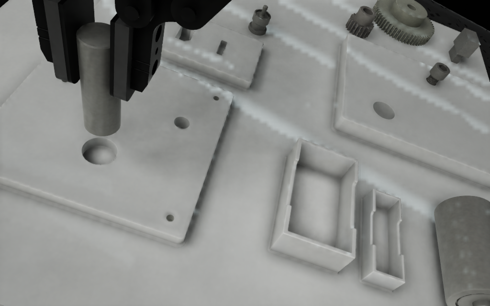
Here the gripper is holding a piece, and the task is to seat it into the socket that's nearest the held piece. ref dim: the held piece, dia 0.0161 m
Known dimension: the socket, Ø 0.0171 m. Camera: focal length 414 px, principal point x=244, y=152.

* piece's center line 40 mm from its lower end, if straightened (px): x=105, y=57
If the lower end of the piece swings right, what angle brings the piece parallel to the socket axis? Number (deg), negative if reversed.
-3
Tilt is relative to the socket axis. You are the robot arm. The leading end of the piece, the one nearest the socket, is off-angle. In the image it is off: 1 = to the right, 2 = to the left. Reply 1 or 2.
1
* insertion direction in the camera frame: [-0.29, 0.59, 0.75]
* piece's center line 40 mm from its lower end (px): x=100, y=54
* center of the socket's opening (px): x=99, y=150
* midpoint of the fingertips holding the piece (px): x=102, y=63
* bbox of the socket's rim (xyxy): [81, 137, 117, 164]
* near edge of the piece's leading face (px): x=102, y=137
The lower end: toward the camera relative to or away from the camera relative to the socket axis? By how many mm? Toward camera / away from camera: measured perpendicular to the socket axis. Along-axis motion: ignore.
toward, 3.4 mm
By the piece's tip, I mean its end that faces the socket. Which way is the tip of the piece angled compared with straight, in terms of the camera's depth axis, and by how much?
Toward the camera, 2°
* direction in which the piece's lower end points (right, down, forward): [-0.23, 0.62, 0.75]
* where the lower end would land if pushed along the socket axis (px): x=101, y=156
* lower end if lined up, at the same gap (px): x=101, y=118
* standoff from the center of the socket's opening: 25.5 mm
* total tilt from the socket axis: 4°
